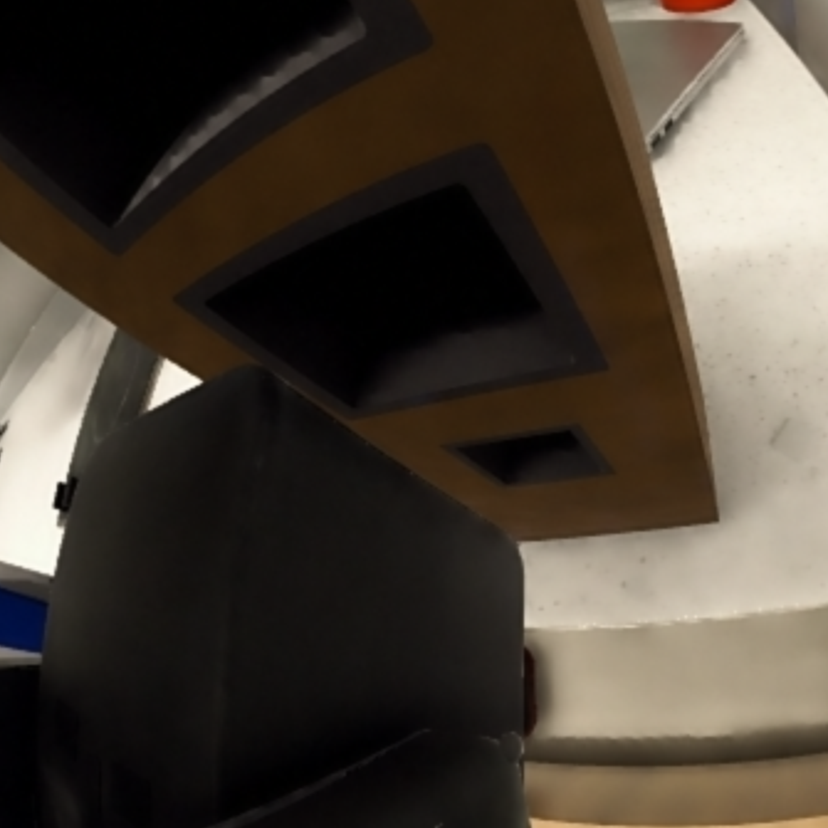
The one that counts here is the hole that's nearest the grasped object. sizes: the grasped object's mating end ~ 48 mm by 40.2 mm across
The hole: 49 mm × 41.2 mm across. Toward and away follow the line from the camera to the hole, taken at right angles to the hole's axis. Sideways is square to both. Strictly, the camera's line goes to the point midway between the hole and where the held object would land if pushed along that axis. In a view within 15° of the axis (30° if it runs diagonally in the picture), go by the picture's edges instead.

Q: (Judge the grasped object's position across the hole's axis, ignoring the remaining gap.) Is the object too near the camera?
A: Yes
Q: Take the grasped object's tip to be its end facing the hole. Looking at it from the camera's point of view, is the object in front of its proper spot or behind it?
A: front
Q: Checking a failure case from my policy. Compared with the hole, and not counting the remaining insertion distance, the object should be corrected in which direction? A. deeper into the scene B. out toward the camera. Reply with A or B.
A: A
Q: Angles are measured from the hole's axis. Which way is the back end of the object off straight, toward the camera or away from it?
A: Toward the camera, by 3°.
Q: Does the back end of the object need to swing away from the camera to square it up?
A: Yes
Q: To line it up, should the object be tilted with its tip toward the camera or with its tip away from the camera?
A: Tilt it 3° with its tip toward the camera.
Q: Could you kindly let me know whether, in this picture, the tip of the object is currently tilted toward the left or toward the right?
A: The tip is tilted toward the right.
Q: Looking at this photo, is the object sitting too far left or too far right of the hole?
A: It's sitting too far left.
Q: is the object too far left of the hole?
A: yes
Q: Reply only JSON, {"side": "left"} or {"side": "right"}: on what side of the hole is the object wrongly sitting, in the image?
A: {"side": "left"}
